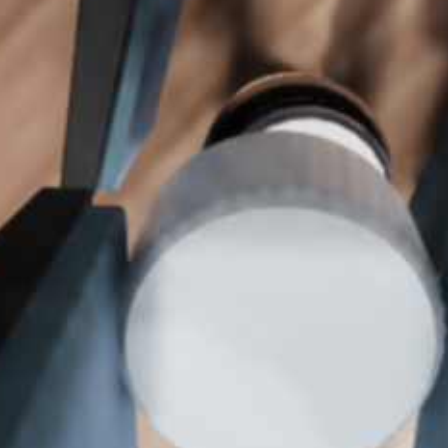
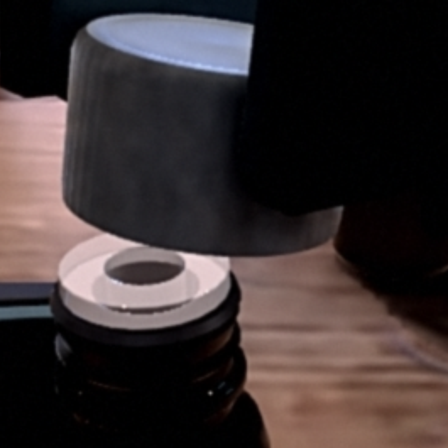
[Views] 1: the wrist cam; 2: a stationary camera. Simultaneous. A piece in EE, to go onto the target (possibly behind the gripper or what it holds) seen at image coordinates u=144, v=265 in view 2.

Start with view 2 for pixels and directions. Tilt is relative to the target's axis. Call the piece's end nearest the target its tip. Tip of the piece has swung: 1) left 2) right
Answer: 1
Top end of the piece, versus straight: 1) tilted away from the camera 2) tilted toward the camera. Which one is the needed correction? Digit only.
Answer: 2
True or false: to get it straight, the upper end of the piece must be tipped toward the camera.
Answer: True
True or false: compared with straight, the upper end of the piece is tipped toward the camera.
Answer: False
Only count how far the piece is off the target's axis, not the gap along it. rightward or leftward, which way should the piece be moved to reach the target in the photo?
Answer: leftward
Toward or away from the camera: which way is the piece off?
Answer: Away from the camera
